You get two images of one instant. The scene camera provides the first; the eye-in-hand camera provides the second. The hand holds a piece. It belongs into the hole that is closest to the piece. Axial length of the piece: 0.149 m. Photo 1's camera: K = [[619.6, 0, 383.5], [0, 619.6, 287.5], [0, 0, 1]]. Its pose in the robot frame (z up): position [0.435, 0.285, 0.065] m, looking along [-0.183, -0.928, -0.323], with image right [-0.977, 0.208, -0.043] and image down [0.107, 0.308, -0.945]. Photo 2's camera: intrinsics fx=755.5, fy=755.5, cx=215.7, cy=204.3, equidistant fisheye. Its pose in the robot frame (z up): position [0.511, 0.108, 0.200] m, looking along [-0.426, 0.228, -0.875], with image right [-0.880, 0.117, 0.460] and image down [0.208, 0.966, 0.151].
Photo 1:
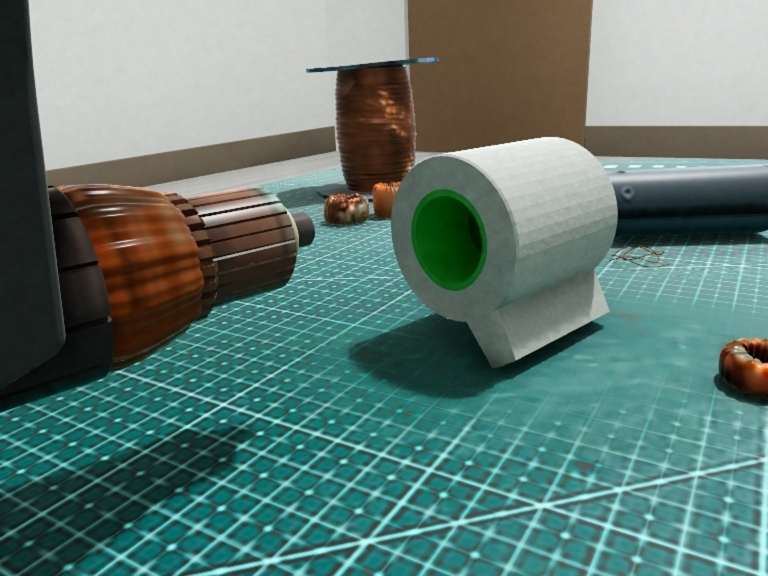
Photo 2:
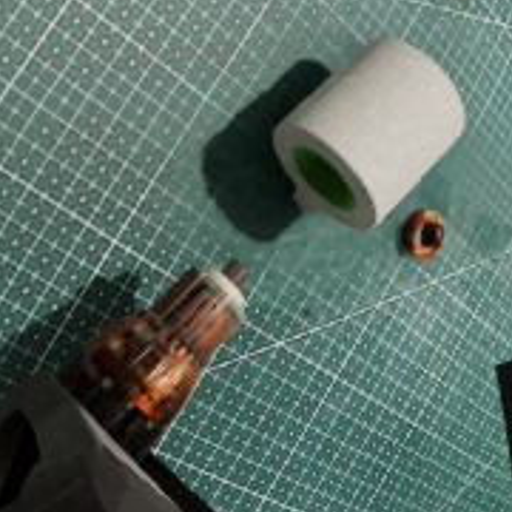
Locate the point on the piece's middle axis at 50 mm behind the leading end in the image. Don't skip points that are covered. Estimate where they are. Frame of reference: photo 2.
(103, 409)
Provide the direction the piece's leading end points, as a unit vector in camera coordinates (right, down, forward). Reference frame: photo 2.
[0.69, -0.68, 0.24]
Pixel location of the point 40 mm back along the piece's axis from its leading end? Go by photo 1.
(94, 278)
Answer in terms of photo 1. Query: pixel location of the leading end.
(305, 228)
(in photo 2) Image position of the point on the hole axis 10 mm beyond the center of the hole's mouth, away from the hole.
(299, 202)
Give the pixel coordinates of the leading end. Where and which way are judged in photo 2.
(242, 267)
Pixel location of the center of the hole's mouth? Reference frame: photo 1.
(447, 241)
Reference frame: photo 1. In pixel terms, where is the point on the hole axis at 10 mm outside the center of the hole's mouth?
(416, 250)
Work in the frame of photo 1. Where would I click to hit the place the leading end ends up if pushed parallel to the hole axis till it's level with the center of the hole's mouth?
(435, 198)
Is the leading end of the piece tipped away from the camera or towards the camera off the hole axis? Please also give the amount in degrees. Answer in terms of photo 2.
Towards, 1°
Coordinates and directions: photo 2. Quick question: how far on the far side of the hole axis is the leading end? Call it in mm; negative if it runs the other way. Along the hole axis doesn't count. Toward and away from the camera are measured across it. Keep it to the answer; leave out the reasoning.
-9.9
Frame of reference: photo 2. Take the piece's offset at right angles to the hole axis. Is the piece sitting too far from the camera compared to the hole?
No
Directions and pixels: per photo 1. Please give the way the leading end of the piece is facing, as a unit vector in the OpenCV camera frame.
[0.72, -0.25, 0.64]
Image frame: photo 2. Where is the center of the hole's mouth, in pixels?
(323, 179)
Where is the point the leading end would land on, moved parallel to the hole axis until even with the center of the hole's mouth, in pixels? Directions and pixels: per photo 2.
(337, 173)
